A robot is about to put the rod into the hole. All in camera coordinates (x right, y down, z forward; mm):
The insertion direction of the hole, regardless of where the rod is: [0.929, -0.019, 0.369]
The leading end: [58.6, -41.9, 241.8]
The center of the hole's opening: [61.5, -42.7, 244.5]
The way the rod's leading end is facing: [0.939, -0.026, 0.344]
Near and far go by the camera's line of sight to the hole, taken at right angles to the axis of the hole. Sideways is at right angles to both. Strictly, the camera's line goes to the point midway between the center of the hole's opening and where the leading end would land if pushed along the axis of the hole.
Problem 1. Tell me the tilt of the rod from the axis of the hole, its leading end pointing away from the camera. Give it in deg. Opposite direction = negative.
-1.4

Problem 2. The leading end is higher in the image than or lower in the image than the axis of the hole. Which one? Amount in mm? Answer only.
0.4 mm lower

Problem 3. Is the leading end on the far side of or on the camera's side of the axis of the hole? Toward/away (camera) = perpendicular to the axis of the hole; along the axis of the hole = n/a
Camera's side

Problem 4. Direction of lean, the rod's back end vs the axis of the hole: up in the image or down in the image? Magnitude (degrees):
0.7° down
